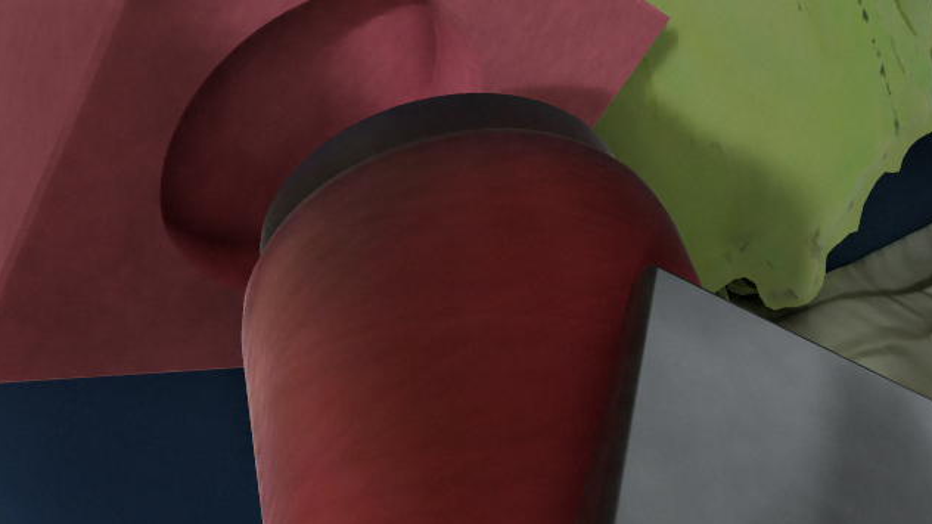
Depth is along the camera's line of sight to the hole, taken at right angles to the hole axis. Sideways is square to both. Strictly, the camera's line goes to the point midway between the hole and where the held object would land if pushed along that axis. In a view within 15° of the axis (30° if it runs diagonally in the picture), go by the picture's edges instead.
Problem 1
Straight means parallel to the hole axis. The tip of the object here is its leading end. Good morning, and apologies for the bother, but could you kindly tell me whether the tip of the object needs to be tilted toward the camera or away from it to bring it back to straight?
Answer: Toward
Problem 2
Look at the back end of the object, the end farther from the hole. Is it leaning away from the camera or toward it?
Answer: Toward it
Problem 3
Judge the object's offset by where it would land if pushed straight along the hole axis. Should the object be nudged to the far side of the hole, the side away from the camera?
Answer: Yes
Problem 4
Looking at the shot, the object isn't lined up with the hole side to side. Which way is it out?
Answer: Right
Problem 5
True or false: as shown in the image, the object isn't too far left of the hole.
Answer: True
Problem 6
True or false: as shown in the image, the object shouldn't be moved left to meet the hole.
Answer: False
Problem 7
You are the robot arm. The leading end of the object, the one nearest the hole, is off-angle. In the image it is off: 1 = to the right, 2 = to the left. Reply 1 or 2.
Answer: 1
